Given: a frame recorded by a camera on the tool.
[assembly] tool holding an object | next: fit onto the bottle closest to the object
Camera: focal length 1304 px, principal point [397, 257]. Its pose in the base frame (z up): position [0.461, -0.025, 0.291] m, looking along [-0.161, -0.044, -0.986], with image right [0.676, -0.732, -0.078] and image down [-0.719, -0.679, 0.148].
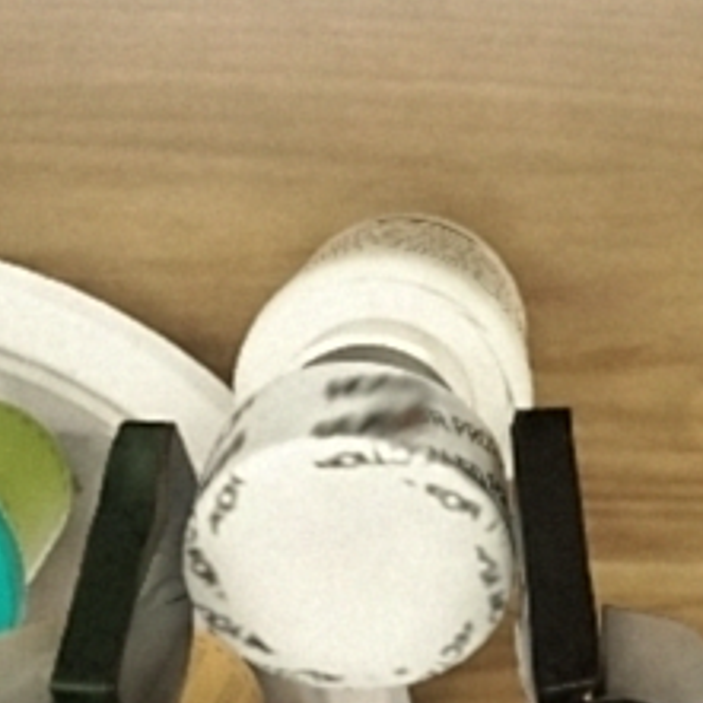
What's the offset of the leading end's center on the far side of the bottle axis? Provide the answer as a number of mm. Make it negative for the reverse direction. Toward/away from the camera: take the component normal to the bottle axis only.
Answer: 0.6
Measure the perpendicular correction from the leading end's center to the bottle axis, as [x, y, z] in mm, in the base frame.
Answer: [0.5, 0.4, 0.0]
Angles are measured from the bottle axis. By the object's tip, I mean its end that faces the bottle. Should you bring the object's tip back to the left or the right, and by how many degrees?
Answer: The right, 8.7°
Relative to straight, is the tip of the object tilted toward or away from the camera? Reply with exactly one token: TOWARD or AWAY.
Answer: TOWARD
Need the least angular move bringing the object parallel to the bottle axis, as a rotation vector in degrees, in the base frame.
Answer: [-16, 14, 0]
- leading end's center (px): [356, 478]
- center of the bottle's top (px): [367, 443]
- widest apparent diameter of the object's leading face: 297 px
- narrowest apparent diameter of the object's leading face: 231 px
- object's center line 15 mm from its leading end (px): [348, 560]
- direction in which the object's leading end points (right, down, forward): [0.03, -0.50, 0.87]
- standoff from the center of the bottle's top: 13.4 mm
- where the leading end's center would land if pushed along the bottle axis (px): [367, 448]
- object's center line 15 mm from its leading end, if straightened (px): [342, 519]
